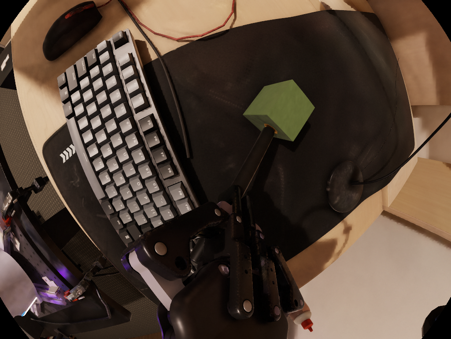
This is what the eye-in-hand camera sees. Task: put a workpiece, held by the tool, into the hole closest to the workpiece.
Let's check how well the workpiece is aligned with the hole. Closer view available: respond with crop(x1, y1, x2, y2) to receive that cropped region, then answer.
crop(220, 90, 320, 190)
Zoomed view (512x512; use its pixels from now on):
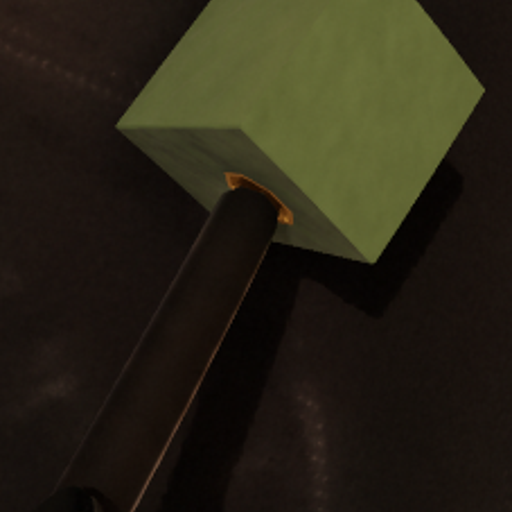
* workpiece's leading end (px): (251, 207)
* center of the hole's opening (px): (259, 198)
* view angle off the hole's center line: 73.5 degrees
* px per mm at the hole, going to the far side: 1.2
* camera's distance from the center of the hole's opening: 21.3 cm
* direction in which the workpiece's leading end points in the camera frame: [0.48, -0.78, 0.39]
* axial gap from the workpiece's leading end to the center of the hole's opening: 3.7 mm
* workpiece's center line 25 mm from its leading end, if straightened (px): (188, 296)
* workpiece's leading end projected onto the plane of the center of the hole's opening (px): (260, 195)
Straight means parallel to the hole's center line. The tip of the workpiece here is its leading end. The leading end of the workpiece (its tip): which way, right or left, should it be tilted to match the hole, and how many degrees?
Right, 5.8°
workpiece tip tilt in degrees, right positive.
-5.8
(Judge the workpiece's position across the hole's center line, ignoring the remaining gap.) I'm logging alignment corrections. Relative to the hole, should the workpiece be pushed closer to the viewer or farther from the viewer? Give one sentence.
It should be pushed farther from the viewer.
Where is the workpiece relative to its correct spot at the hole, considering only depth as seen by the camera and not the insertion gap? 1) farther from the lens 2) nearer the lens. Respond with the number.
2
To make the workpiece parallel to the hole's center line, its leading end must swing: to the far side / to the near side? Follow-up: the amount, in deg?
25.6 degrees to the near side
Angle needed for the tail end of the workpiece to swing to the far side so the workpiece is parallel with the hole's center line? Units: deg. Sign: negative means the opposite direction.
25.6
